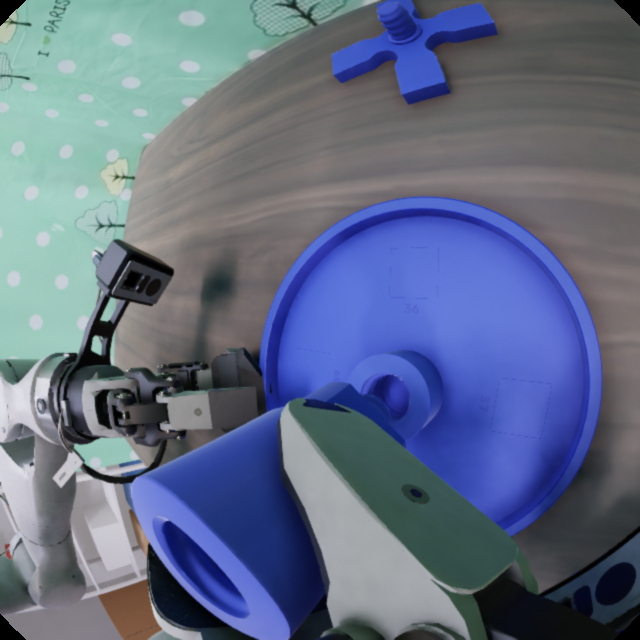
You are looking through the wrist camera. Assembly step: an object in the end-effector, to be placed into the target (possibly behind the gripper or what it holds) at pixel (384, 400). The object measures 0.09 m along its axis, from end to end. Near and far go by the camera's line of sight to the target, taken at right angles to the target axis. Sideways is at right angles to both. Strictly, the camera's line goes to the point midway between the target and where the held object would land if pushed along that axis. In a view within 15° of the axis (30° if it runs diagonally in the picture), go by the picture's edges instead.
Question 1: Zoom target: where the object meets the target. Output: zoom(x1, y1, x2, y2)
zoom(170, 300, 440, 570)
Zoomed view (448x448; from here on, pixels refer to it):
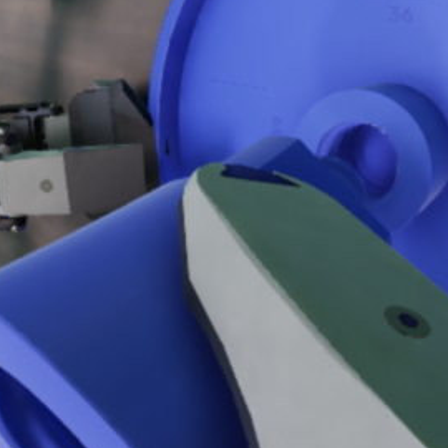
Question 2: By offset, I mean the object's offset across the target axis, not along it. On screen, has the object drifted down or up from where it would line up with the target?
Down
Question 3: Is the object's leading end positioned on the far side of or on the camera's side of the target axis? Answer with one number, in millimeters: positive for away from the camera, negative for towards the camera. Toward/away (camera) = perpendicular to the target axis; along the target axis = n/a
-1
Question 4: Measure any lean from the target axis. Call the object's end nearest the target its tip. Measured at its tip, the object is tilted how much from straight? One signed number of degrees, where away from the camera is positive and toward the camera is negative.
+2.5°
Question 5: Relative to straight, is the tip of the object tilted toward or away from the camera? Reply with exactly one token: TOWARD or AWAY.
AWAY
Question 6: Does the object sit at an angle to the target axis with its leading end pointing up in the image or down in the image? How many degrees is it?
up, 9.8°
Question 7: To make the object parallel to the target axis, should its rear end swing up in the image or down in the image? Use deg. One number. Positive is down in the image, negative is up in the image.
-9.8
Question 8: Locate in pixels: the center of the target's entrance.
[355, 166]
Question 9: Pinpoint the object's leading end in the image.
[331, 187]
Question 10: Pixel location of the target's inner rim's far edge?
[320, 184]
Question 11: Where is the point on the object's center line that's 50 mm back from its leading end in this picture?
[224, 294]
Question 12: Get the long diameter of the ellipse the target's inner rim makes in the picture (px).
90 px
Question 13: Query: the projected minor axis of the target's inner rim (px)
81 px
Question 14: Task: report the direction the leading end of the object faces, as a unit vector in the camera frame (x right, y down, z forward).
[0.49, -0.10, 0.87]
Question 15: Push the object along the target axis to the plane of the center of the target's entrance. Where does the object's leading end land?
[360, 171]
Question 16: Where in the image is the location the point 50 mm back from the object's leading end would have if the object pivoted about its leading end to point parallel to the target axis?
[192, 254]
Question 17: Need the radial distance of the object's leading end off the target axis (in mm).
2 mm
